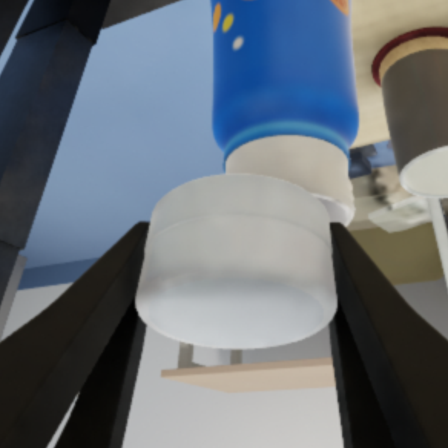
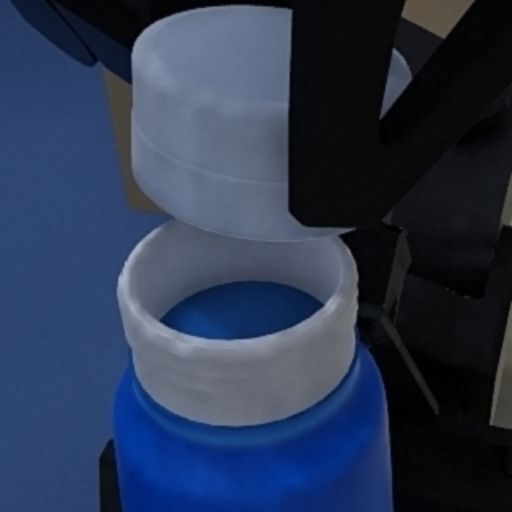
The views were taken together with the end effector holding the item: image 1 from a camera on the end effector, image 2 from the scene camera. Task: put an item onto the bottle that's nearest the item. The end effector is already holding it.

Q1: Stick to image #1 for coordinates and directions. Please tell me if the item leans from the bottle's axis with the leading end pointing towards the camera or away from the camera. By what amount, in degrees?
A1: 8.2° away
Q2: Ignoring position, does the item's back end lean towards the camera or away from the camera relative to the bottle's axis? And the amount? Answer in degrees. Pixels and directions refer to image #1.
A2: 8.2° towards
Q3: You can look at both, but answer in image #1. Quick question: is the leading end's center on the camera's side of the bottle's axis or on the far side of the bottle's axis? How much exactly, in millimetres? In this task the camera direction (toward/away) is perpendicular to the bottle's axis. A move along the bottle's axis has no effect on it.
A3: 13 mm to the camera's side
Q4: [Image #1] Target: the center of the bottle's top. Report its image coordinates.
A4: (288, 219)
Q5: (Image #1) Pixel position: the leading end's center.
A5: (241, 224)
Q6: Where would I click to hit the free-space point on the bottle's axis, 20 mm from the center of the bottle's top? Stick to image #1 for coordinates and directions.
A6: (291, 303)
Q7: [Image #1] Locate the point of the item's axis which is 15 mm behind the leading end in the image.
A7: (238, 290)
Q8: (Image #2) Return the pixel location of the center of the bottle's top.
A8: (238, 268)
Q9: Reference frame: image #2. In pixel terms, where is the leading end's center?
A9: (267, 172)
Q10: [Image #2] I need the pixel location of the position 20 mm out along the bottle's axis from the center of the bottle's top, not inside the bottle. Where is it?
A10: (227, 154)
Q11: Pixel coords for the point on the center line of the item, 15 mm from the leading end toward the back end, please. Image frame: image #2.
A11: (274, 83)
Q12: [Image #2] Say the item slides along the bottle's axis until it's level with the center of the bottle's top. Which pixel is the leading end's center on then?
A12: (269, 203)
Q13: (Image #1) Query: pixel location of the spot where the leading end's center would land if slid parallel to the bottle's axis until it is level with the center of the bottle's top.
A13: (242, 199)
